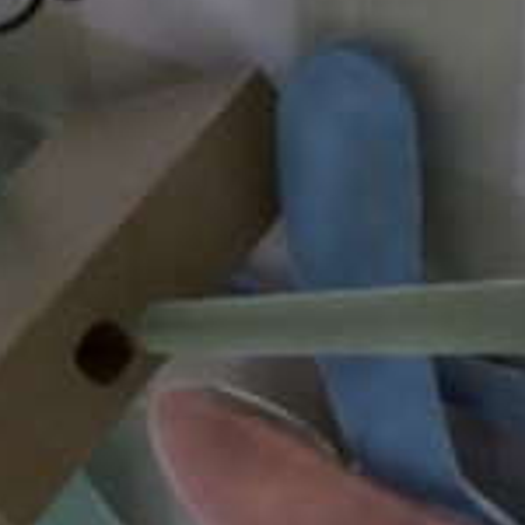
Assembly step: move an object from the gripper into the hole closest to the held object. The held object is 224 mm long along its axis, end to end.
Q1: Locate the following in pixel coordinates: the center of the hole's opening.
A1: (104, 353)
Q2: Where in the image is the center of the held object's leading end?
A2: (151, 328)
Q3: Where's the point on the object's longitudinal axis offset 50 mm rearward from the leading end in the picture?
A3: (465, 319)
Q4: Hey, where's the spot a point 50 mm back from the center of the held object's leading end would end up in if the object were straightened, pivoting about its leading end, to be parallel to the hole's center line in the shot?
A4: (484, 286)
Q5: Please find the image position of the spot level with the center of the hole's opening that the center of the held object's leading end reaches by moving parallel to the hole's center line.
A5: (121, 332)
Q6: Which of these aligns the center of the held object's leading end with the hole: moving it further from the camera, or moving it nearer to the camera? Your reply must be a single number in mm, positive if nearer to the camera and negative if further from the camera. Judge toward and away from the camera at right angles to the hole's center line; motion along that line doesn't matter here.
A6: 2.3
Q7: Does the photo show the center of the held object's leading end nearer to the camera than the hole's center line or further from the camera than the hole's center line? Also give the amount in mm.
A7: further, 2.3 mm
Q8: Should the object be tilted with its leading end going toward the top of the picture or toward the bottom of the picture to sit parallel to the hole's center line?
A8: down
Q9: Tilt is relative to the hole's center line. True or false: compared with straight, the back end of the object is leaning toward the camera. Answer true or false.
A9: true
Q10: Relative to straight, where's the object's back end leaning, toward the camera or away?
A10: It's leaning toward the camera.
